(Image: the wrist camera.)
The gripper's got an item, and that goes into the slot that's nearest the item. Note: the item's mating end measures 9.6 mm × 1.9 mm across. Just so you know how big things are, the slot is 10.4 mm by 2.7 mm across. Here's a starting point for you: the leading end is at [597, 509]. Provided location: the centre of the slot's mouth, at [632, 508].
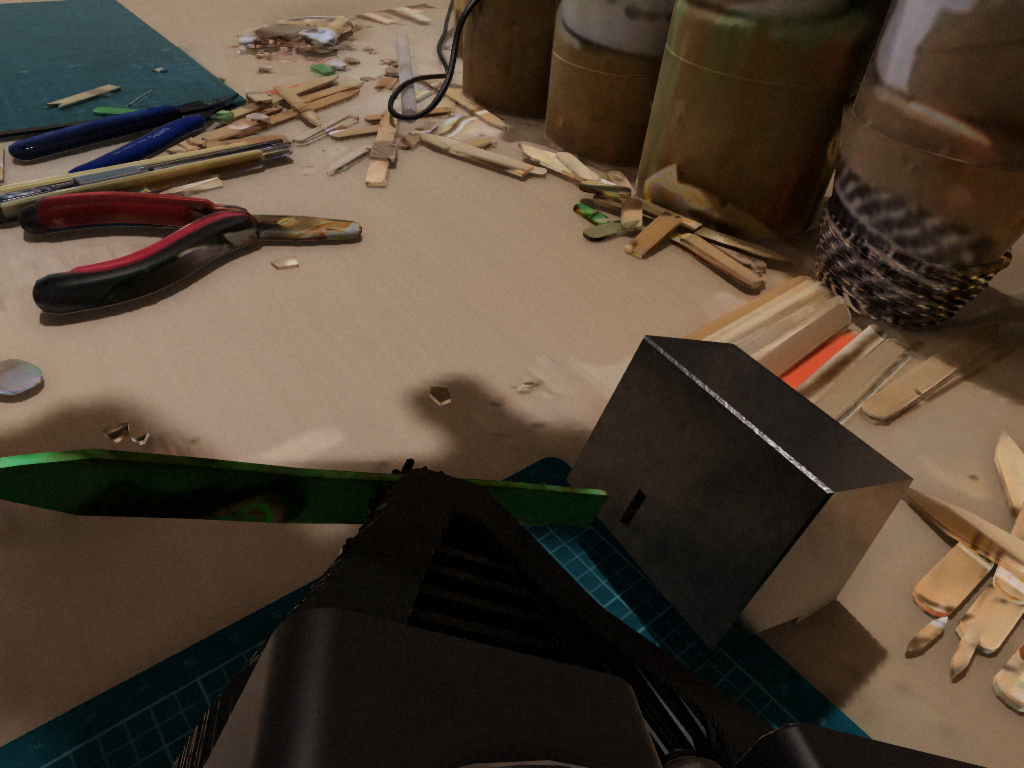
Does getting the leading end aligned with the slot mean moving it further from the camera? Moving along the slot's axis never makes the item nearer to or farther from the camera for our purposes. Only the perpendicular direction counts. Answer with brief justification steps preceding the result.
Leading end at [597, 509], slot at [632, 508]
Gap along the axis ≈ 16.5 mm
Pushed straight in, it lands at [646, 502]
Its miss has a component of 14.7 px nearer to the camera
Scale that way ≈ 3.25 px/mm
Offset = 14.7 / 3.25 = 4.5 mm
Final answer: Yes
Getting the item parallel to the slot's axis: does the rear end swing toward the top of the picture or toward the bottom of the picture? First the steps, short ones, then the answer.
Leading end at [597, 509]
50 mm back along its center line: [405, 499]
If it were straight, that would be at [398, 536]
The difference has a component of 36.1 px toward the top of the picture
At about 5.89 px/mm, that's 36.1 / 5.89 = 6.1 mm
Its rear end leans asin(6.1 / 50) = 7° that way, so its leading end points toward the bottom of the picture
Final answer: Down
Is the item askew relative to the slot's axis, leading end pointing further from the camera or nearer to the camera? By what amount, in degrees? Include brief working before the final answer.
If it were straight, the item would be seen about 44° from end-on
It's seen about 41° from end-on
Its rear end leans 44 - 41 = 3° nearer to the camera, so its leading end points further from the camera
Final answer: 3° further
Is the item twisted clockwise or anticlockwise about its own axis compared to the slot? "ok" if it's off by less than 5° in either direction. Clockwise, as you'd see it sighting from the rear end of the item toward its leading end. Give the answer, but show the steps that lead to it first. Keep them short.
Across its leading end, its midline runs from [587, 525] to [608, 492]
Matched to the slot, that would run from [586, 524] to [609, 493]
So it's rolled about 1° anticlockwise
Final answer: ok
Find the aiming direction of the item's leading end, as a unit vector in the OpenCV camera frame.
[0.74, 0.15, 0.65]
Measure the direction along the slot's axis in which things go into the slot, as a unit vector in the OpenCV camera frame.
[0.77, 0.02, 0.64]
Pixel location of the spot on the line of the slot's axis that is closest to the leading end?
[584, 515]
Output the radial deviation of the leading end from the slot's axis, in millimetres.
4.6
